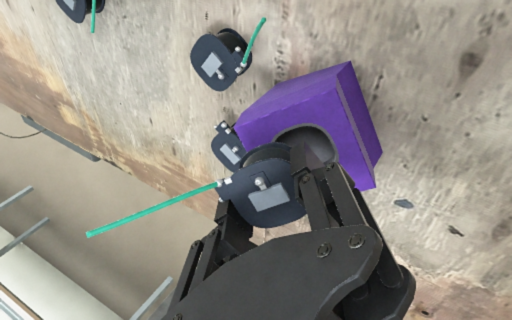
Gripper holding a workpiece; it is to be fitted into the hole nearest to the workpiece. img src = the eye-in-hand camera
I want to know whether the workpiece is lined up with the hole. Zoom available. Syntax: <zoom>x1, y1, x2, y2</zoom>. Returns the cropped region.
<zoom>180, 80, 370, 270</zoom>
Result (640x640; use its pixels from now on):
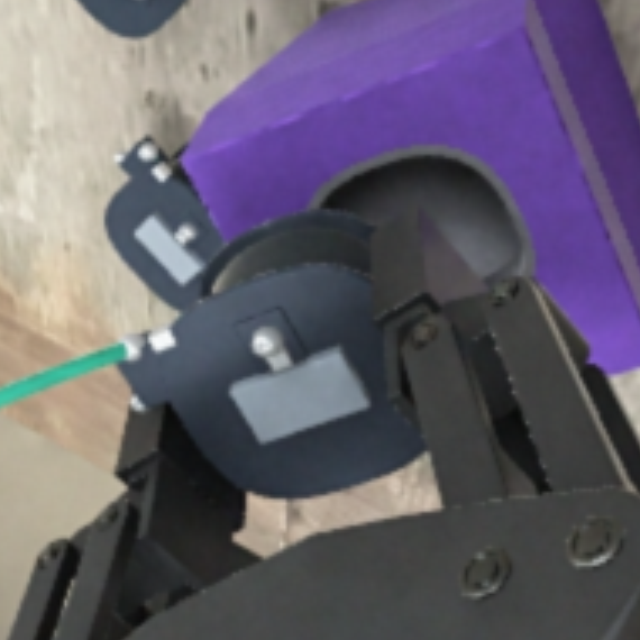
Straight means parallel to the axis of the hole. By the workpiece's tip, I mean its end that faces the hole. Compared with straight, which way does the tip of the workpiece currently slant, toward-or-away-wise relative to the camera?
Away from the camera
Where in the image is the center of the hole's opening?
[417, 250]
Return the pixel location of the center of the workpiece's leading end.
[312, 307]
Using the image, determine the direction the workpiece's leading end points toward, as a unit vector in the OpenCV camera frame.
[0.12, -0.49, 0.86]
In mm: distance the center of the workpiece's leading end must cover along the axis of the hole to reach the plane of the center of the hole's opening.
22.1 mm
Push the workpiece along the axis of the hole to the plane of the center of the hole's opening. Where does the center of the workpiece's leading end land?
[333, 235]
